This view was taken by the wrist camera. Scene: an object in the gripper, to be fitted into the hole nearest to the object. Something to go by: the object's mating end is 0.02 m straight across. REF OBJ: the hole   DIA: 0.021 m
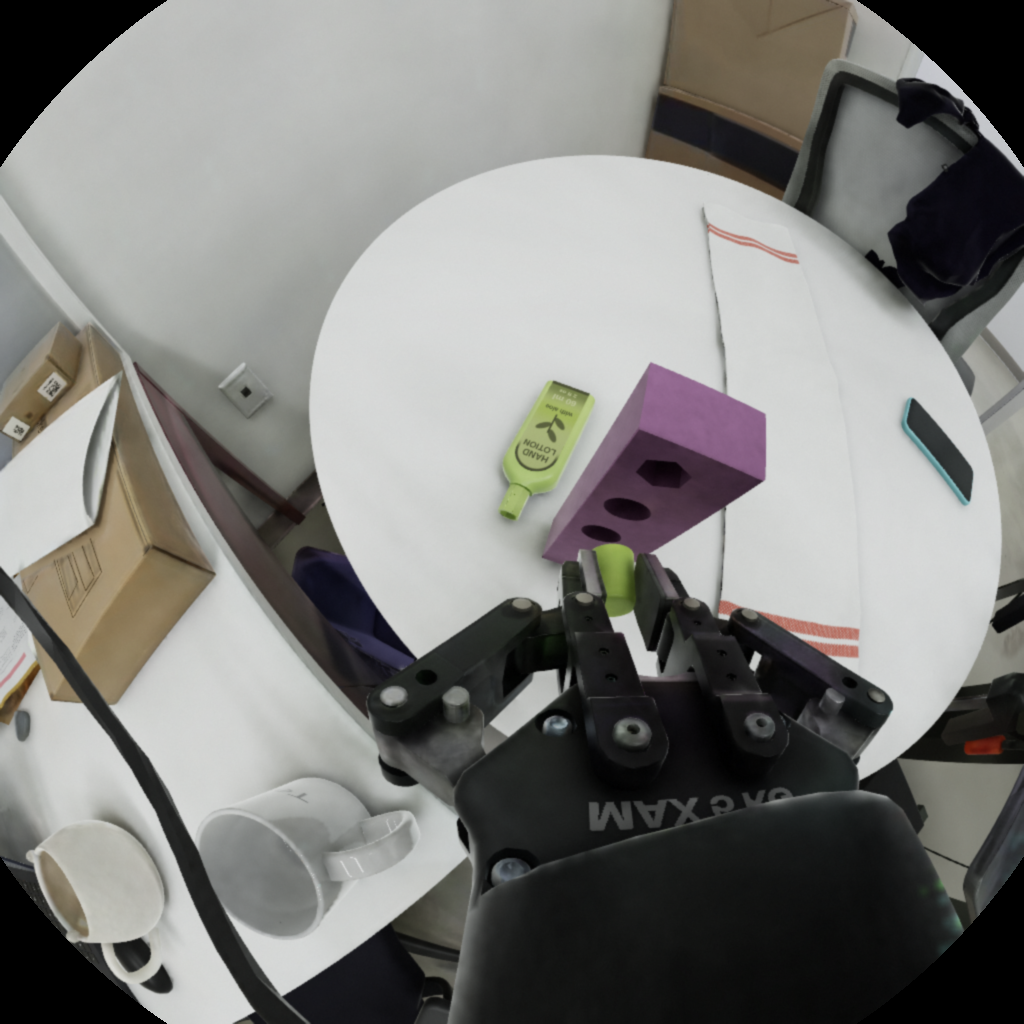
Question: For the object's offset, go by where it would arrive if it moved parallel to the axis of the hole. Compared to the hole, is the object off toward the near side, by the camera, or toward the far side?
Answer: Toward the far side, 3.9 mm.
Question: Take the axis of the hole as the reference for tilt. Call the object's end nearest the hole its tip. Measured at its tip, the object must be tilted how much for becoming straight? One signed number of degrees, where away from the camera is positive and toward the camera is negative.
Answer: -15°
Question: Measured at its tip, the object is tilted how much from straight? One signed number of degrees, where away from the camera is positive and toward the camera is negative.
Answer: +15°
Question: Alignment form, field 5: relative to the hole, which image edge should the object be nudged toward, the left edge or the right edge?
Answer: Right edge
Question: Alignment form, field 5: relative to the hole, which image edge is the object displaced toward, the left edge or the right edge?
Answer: Left edge
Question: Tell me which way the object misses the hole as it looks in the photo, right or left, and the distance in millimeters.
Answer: Left, 2.4 millimeters
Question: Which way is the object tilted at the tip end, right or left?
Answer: Left
